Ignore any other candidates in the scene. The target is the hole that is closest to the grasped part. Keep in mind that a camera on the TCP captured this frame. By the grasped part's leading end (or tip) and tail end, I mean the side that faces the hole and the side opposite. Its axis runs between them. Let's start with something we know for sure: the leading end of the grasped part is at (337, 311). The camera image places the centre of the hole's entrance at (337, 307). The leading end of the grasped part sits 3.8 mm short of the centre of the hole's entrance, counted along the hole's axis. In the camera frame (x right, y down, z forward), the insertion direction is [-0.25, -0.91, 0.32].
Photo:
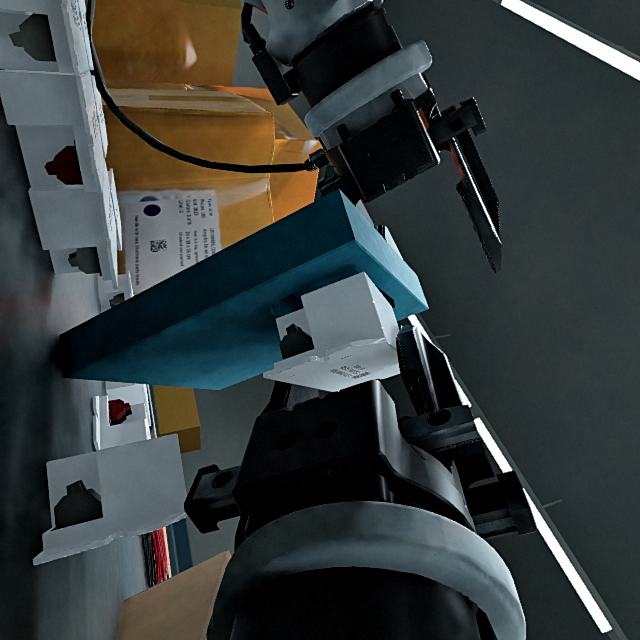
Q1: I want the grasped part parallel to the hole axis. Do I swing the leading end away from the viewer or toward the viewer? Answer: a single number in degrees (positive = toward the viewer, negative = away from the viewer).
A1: -1
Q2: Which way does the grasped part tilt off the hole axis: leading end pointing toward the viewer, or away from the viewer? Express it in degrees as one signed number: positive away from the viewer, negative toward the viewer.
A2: -1
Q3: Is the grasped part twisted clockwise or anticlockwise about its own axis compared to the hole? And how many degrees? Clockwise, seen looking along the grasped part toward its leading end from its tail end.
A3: Clockwise, 6°
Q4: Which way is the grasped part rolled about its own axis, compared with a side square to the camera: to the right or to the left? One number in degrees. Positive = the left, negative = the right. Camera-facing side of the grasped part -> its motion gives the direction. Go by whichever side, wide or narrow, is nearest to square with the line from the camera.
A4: +13
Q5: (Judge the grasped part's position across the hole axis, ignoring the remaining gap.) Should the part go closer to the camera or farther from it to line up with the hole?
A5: Farther
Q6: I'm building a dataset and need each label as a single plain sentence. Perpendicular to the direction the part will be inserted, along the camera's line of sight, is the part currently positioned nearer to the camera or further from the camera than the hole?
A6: It is positioned nearer to the camera.
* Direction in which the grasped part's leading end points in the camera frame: [-0.26, -0.92, 0.30]
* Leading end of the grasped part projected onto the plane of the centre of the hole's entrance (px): (334, 303)
